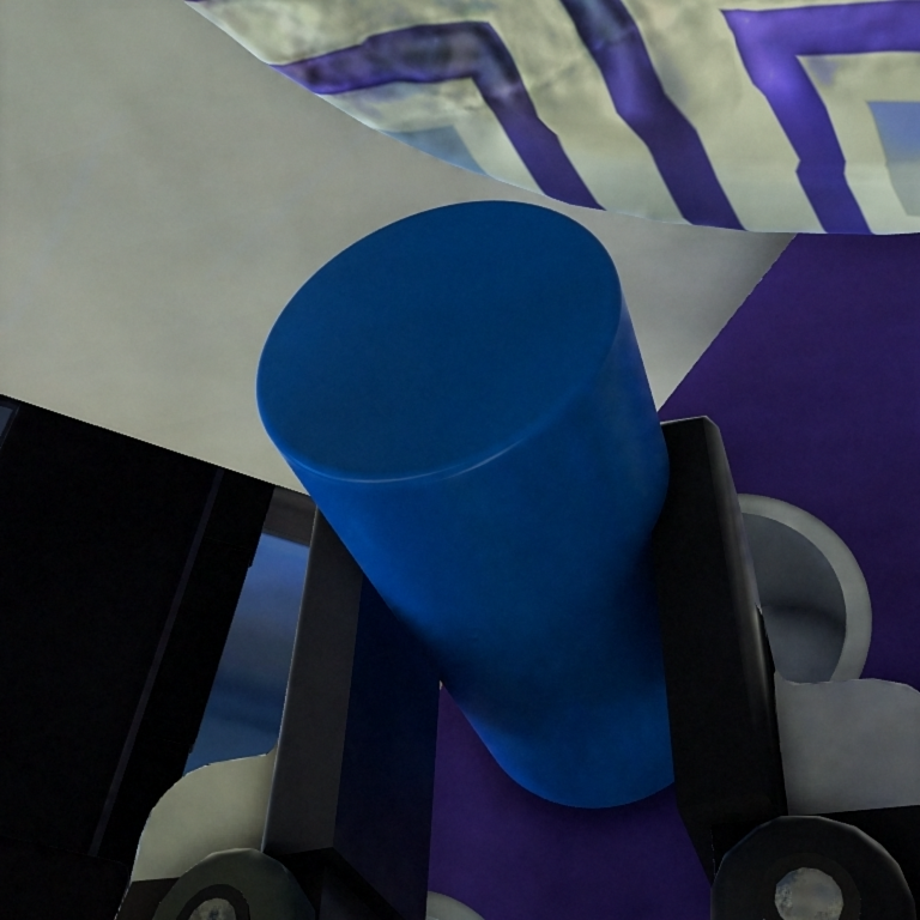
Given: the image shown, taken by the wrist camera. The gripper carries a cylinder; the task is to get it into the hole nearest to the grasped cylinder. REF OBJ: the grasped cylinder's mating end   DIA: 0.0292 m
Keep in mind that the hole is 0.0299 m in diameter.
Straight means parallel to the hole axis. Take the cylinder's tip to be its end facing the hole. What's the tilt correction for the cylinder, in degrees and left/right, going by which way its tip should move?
9° right
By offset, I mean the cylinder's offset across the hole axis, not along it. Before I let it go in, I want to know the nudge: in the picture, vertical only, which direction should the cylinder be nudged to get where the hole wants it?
Up
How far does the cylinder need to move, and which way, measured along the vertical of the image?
6.7 mm toward the top
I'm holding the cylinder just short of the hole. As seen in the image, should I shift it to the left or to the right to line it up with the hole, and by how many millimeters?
To the right, 13.3 mm
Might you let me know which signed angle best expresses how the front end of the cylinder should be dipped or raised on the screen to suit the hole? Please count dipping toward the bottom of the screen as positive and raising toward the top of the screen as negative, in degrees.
-4°
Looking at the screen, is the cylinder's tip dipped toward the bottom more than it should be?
Yes
